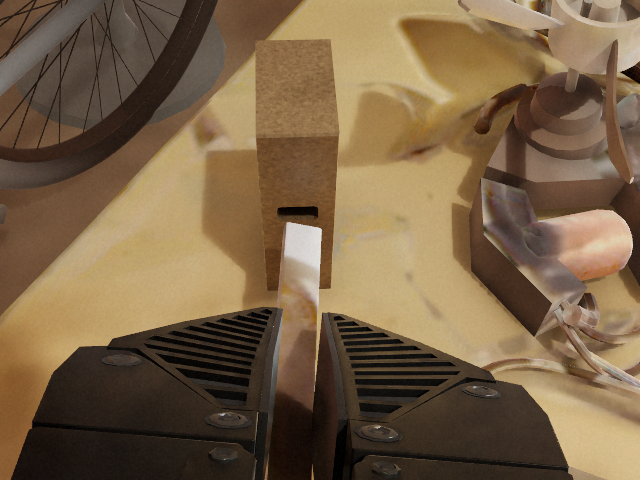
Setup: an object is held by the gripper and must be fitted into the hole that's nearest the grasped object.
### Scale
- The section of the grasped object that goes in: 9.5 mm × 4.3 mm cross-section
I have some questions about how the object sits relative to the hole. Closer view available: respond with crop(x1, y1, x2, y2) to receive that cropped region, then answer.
crop(210, 170, 410, 370)
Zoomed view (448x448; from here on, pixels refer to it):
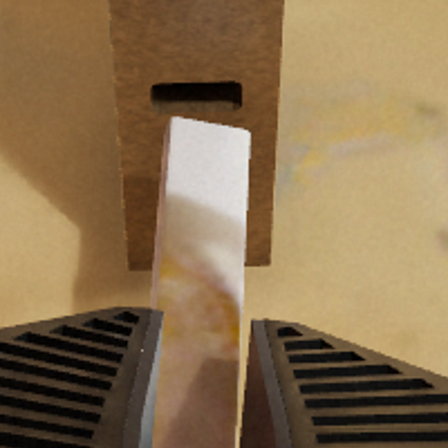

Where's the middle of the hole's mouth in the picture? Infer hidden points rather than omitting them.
[196, 97]

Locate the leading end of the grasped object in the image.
[207, 134]

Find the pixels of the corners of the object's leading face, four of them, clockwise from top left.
[170, 115], [251, 130], [242, 153], [162, 139]

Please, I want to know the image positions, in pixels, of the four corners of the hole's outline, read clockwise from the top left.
[149, 83], [242, 81], [242, 111], [150, 114]

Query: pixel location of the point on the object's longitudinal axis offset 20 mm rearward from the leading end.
[198, 282]

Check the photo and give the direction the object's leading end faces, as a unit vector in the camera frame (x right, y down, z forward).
[0.03, -0.79, 0.62]

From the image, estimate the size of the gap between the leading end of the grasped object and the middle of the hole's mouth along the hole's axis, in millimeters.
7

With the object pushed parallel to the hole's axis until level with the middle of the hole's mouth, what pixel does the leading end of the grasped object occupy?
[204, 85]

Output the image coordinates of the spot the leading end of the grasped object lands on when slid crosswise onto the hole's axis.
[198, 146]

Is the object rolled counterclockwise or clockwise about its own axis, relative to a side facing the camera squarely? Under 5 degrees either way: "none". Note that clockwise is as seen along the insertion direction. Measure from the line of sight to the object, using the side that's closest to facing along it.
Clockwise

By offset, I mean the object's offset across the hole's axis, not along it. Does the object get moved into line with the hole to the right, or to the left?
left

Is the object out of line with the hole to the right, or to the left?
right

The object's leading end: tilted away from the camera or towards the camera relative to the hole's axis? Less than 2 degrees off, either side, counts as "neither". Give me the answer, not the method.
neither

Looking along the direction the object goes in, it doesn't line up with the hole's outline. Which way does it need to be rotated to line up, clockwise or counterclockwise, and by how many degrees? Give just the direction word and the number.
counterclockwise 13

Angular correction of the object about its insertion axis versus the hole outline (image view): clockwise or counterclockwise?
counterclockwise

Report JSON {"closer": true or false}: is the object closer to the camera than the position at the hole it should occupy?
{"closer": true}
